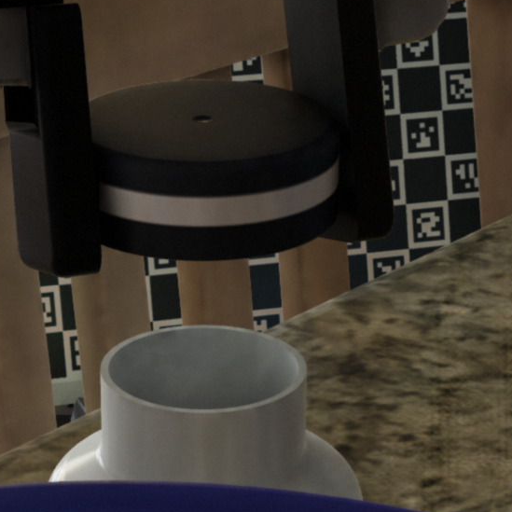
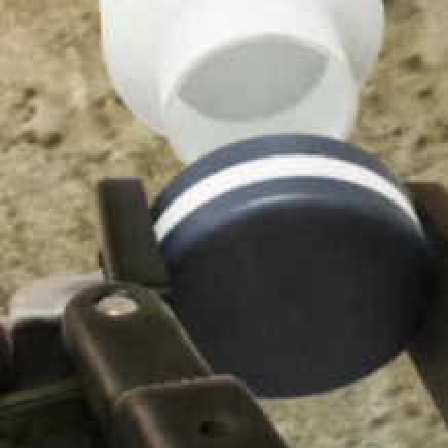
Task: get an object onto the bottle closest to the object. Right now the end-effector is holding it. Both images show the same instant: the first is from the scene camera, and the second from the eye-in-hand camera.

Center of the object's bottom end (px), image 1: (202, 212)
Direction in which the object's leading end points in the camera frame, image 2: [0.02, -0.60, 0.80]
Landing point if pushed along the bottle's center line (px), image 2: (250, 129)
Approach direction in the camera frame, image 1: [-0.01, 0.90, 0.44]
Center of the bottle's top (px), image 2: (260, 114)
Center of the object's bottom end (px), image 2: (274, 238)
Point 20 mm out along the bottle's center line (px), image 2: (279, 192)
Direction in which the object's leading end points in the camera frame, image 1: [-0.01, 0.90, 0.43]
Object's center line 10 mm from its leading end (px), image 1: (202, 147)
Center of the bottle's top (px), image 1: (203, 367)
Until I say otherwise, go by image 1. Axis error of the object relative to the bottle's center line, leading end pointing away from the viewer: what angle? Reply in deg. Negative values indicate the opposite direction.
-0.8
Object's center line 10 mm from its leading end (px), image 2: (285, 286)
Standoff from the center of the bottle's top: 26.8 mm
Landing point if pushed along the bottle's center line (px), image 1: (202, 377)
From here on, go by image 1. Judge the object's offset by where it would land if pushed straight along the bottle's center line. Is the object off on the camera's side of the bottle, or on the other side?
the camera's side
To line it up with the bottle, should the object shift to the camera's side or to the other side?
the other side
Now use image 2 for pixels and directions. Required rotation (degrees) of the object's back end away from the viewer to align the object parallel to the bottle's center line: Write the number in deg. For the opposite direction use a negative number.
0.8
